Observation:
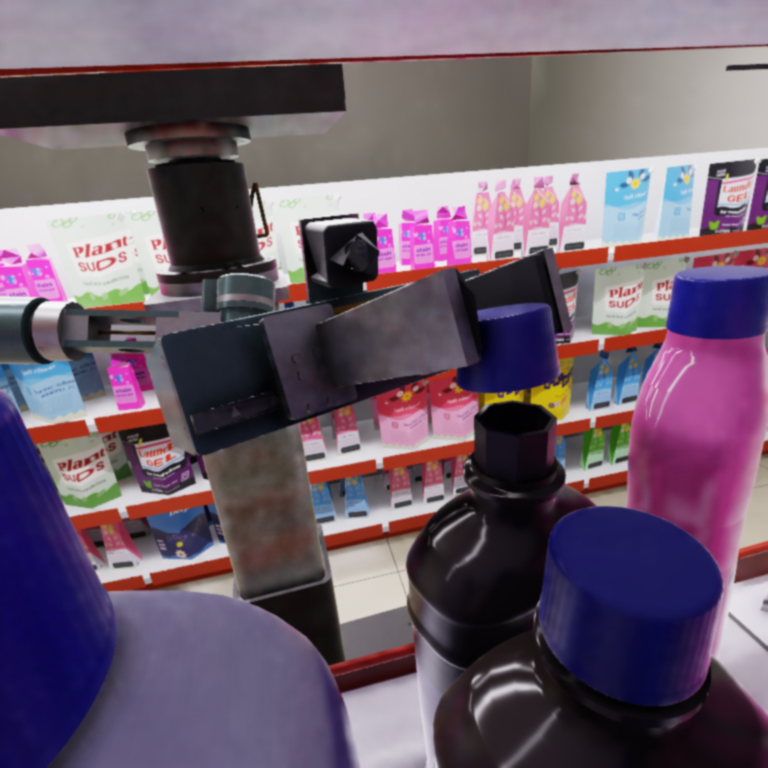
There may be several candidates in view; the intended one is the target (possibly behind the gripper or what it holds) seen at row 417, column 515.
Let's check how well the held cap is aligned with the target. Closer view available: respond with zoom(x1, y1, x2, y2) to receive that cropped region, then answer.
zoom(420, 300, 600, 480)
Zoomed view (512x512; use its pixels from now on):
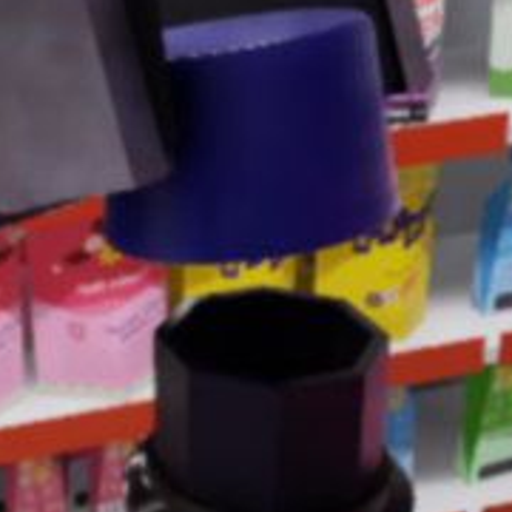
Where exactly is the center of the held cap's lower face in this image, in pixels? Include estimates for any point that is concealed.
[249, 221]
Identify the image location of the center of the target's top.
[270, 333]
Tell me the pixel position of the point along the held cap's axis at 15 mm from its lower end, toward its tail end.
[230, 74]
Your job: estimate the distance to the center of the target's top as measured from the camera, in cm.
13.9 cm
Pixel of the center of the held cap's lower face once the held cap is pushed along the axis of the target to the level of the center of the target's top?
[246, 324]
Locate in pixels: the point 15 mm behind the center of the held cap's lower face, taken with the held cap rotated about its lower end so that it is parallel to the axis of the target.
[252, 77]
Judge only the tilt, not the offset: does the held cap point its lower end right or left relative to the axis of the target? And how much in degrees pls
right, 8°
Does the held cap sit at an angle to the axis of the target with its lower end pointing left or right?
right
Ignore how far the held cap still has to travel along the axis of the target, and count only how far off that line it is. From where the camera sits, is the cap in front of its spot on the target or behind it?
behind
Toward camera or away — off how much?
2 mm away from the camera.
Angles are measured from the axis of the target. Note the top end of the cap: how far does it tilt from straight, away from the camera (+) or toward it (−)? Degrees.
7°
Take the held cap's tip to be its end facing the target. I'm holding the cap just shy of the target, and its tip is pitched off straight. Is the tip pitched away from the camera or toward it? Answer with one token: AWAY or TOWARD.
TOWARD
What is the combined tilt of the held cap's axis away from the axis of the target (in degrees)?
11°
